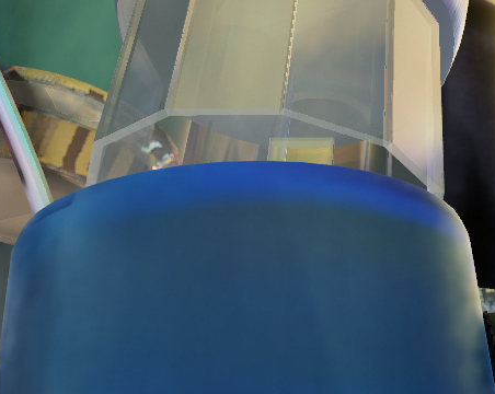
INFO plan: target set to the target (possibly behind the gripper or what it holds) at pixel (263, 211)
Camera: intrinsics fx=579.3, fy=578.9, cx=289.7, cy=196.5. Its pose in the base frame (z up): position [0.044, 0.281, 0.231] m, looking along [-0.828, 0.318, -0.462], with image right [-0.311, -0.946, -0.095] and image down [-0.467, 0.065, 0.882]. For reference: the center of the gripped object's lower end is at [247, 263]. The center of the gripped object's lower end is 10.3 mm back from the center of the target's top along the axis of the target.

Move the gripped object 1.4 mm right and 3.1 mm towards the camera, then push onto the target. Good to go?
No. That move goes the wrong way. Tilt the gripped object's back end 9 degrees left, pivoting on its leading end. Move the gripped object 1.4 mm right and 3.1 mm away from the camera. Then push it straight on.
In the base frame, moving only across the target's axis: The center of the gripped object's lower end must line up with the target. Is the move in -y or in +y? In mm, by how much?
0.0 mm
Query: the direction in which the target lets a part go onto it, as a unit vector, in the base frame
[0.00, 0.00, -1.00]
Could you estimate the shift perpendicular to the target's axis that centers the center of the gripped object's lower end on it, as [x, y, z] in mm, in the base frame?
[-3.4, 0.0, 0.0]
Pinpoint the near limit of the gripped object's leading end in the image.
[260, 158]
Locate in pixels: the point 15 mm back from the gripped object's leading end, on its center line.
[250, 367]
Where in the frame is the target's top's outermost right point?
[435, 234]
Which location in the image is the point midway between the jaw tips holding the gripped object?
[254, 362]
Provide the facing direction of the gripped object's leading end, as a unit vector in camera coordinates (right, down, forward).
[-0.06, -0.90, 0.43]
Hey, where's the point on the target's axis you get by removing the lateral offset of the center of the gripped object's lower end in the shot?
[256, 271]
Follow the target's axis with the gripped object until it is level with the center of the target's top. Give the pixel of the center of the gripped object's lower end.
[256, 201]
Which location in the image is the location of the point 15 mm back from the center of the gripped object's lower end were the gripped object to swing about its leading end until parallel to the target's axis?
[233, 366]
